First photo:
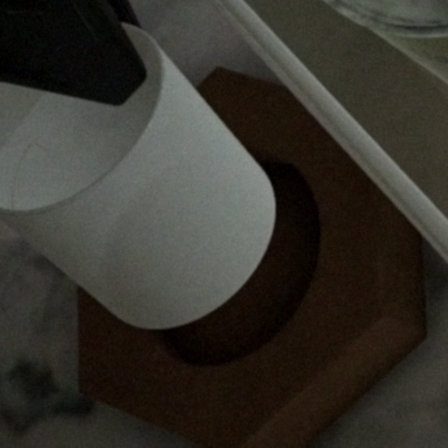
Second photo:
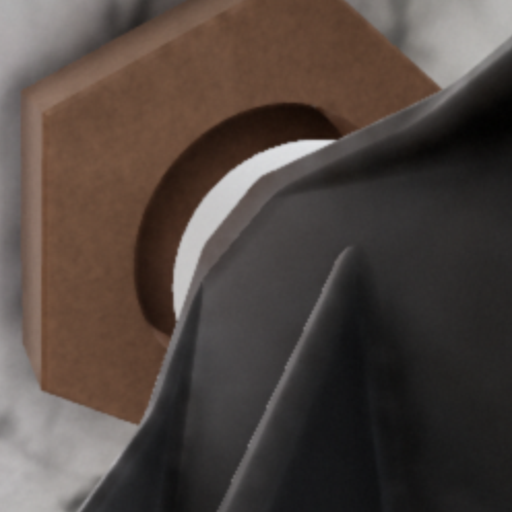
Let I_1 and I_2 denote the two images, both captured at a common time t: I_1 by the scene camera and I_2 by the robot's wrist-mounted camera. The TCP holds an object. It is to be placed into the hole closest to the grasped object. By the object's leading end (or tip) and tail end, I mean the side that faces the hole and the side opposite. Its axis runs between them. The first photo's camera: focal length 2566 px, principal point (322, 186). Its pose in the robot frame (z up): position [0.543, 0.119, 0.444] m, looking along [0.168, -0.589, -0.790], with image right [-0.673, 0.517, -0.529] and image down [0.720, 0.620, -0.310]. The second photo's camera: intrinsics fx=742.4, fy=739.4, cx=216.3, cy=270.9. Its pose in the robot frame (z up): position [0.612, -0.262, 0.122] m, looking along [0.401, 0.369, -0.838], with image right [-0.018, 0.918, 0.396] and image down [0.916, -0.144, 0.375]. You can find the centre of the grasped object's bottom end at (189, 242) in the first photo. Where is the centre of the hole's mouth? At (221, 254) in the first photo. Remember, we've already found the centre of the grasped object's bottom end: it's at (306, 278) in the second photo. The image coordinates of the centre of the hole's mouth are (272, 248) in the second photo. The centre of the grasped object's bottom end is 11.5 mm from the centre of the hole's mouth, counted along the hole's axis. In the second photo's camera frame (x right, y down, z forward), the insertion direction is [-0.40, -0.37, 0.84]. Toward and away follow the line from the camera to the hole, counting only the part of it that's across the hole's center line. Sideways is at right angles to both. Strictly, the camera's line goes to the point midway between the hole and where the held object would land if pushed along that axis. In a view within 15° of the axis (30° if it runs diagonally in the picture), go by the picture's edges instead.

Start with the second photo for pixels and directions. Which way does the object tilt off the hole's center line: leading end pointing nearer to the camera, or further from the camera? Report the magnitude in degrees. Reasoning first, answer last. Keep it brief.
Leading end at (306, 278)
10 mm back along its center line: (330, 294)
If it were straight, that would be at (341, 304)
The difference has a component of 12.4 px nearer to the camera
At about 5.2 px/mm, that's 12.4 / 5.2 = 2.4 mm
Its tail end leans asin(2.4 / 10) = 14° that way, so its leading end points further from the camera
=> Further, 14°

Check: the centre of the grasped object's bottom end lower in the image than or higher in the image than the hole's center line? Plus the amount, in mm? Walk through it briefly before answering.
Leading end at (306, 278), hole at (272, 248)
Gap along the axis ≈ 11.5 mm
Pushed straight in, it lands at (273, 252)
Its miss has a component of 2.7 px toward the bottom of the picture
Scale that way ≈ 5.87 px/mm
Offset = 2.7 / 5.87 = 0.5 mm
=> Lower, 0.5 mm
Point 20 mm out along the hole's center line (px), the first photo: (167, 226)
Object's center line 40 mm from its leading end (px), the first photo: (84, 139)
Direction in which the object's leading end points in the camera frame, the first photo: [0.49, 0.53, 0.70]
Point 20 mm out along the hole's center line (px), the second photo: (334, 295)
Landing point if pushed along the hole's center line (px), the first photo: (219, 258)
